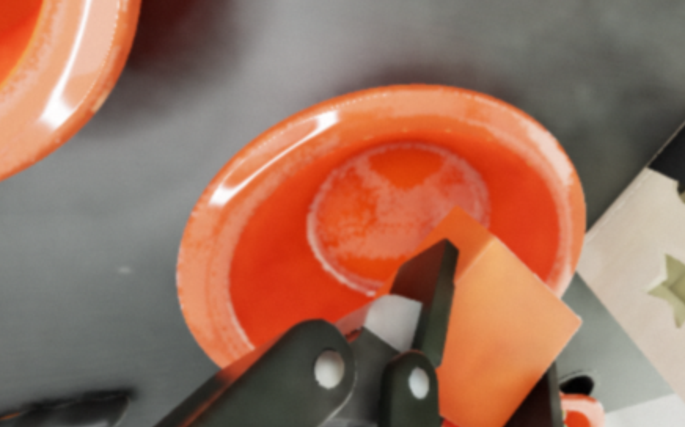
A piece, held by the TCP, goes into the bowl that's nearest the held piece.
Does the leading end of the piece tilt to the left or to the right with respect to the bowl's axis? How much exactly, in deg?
left, 7°
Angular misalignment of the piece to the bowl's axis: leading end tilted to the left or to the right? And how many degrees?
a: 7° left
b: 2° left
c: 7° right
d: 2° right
a
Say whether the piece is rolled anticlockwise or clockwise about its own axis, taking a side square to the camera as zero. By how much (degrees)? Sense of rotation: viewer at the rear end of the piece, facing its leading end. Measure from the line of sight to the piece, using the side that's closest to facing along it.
anticlockwise, 10°
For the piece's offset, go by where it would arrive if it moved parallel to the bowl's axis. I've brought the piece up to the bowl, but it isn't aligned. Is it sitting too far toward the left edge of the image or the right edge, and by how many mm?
The right edge, 13 mm
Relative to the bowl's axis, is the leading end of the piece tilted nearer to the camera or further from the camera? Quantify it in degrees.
further, 19°
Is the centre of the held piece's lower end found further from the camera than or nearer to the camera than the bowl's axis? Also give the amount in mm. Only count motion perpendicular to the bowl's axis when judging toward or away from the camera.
nearer, 8 mm
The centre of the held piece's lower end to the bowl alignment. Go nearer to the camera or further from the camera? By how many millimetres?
further, 8 mm
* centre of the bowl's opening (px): (423, 282)
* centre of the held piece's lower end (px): (454, 280)
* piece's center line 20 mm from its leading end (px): (472, 303)
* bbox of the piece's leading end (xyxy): [372, 202, 524, 354]
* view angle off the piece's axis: 30°
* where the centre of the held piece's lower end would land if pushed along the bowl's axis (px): (446, 259)
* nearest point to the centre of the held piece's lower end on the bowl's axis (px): (429, 305)
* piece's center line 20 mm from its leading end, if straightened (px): (469, 319)
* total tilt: 20°
